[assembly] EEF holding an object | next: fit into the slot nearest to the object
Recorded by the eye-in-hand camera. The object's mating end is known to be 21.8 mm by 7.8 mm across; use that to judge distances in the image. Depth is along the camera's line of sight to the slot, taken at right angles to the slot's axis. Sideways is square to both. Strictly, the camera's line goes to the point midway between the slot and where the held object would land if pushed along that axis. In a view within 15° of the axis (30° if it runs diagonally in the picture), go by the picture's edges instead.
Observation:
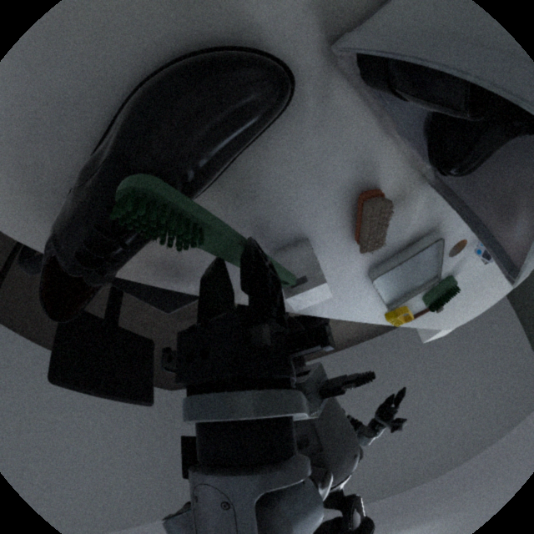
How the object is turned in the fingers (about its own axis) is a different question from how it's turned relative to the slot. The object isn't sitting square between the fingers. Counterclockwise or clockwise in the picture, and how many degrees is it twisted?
Clockwise, 15°
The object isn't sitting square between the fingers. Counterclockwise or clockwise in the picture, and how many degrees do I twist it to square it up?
Counterclockwise, 15°
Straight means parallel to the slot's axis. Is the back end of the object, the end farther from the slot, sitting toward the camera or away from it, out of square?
Toward the camera
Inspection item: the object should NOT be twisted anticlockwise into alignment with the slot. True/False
False
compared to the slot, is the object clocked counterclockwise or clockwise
clockwise
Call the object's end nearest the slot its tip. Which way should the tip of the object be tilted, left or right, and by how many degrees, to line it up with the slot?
Left, 11 degrees
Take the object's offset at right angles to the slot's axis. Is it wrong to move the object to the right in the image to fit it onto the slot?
No
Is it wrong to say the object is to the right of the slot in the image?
Yes
